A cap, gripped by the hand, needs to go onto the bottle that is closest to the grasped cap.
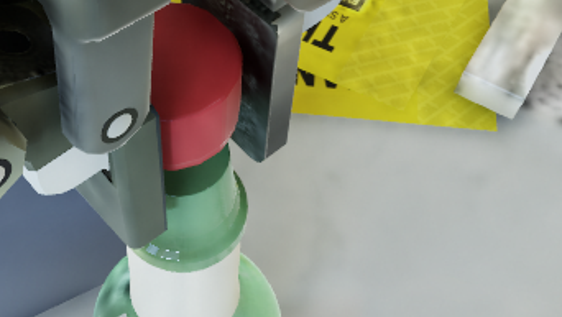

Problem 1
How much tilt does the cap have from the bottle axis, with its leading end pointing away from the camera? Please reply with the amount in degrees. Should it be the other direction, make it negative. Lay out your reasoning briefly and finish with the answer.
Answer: If it were straight, the cap would be seen about 35° from end-on
It's seen about 35° from end-on
Its back end leans 35 - 35 = 0°
Final answer: 0

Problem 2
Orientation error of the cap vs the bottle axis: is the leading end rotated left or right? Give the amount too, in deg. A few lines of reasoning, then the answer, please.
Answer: Leading end at [169, 111]
10 mm back along its center line: [166, 75]
If it were straight, that would be at [167, 75]
The difference has a component of 0.7 px left
At about 6.32 px/mm, that's 0.7 / 6.32 = 0.1 mm
Its back end leans asin(0.1 / 10) = 1° that way, so its leading end points right
Final answer: Right, 1°

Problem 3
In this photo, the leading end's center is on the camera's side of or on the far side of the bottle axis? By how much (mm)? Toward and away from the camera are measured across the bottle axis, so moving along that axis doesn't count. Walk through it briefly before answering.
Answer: Leading end at [169, 111], bottle at [179, 153]
Gap along the axis ≈ 11.5 mm
Pushed straight on, it lands at [171, 147]
Its miss has a component of 5.7 px away from the camera
Scale that way ≈ 4.75 px/mm
Offset = 5.7 / 4.75 = 1.2 mm
Final answer: Far side, 1.2 mm
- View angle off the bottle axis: 32°
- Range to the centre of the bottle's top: 15.9 cm
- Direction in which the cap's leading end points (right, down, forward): [0.12, 0.57, 0.82]
